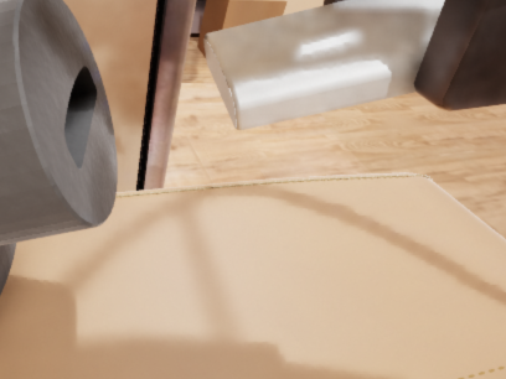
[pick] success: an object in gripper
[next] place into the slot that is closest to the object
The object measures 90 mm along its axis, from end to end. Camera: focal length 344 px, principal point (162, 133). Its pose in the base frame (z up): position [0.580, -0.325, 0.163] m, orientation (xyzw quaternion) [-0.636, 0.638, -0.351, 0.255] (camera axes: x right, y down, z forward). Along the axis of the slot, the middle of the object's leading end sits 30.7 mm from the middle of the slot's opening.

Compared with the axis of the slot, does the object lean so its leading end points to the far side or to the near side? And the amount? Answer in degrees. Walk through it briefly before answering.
If it were straight, the object would be seen about 95° from end-on
It's seen about 97° from end-on
Its back end leans 97 - 95 = 2° to the far side, so its leading end points to the near side
So: 2 degrees to the near side
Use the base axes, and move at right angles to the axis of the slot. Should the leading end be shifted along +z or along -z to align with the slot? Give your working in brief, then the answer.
Move toward the bottom of the picture ≈ 0.9 mm, along [-0.52, -0.29, -0.80]
Move to the far side ≈ 2.5 mm, along [0.85, -0.18, -0.49]
z: 0.9 × -0.8 + 2.5 × -0.49 = -1.9 mm
So: -z
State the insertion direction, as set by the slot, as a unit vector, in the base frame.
[0.00, 0.94, -0.34]
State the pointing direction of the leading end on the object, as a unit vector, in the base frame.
[-0.03, 0.95, -0.32]
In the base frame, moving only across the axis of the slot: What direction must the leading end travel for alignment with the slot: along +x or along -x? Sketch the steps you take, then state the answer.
Move toward the bottom of the picture ≈ 0.9 mm, along [-0.52, -0.29, -0.80]
Move to the far side ≈ 2.5 mm, along [0.85, -0.18, -0.49]
x: 0.9 × -0.52 + 2.5 × 0.85 = 1.7 mm
So: +x
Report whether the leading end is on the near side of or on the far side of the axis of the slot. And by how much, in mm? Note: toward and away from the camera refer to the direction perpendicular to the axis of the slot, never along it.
2.5 mm to the near side
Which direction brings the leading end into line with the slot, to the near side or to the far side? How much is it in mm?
2.5 mm to the far side
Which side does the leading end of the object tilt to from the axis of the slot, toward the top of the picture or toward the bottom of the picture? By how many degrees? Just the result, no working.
0 degrees
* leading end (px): (216, 72)
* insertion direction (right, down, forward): [-0.97, 0.21, 0.10]
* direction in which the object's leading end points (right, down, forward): [-0.97, 0.22, 0.06]
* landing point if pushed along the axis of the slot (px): (77, 104)
